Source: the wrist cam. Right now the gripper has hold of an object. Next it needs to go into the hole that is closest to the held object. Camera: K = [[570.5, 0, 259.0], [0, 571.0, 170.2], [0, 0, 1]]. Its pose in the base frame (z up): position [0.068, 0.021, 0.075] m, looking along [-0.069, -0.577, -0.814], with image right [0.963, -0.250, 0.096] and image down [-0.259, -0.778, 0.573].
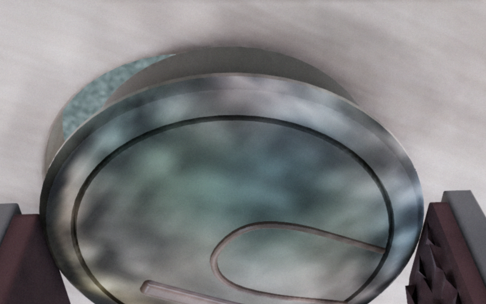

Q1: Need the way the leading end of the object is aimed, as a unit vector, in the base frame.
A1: [0.09, 0.08, -0.99]
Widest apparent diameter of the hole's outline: 280 px
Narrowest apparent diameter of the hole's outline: 225 px
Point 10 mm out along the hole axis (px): (187, 223)
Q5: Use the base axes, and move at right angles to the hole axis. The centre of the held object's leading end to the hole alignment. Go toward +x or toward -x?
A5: -x
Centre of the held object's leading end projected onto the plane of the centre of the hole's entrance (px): (230, 151)
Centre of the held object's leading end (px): (232, 172)
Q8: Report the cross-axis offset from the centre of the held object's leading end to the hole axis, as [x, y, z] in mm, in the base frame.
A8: [-8.4, -3.8, 0.0]
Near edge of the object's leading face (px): (231, 44)
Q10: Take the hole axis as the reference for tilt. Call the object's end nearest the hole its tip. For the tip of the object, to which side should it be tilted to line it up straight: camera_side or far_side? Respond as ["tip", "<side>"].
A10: ["tip", "far_side"]
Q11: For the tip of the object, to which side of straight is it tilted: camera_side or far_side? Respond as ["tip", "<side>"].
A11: ["tip", "camera_side"]
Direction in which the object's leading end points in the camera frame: [-0.03, -0.66, 0.75]
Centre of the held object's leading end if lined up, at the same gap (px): (187, 205)
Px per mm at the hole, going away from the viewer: 5.0
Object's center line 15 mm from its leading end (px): (232, 248)
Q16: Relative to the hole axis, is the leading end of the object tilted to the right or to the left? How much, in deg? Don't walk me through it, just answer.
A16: Right, 3.5°
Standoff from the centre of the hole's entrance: 5.8 mm
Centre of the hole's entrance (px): (187, 183)
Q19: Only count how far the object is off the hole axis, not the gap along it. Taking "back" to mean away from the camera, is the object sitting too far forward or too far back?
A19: too far forward
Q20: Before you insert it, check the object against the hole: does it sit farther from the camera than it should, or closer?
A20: Closer
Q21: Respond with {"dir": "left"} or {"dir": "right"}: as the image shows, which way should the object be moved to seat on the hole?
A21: {"dir": "left"}
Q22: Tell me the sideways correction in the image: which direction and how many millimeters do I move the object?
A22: Left, 7.1 mm
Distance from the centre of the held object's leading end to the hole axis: 9.3 mm
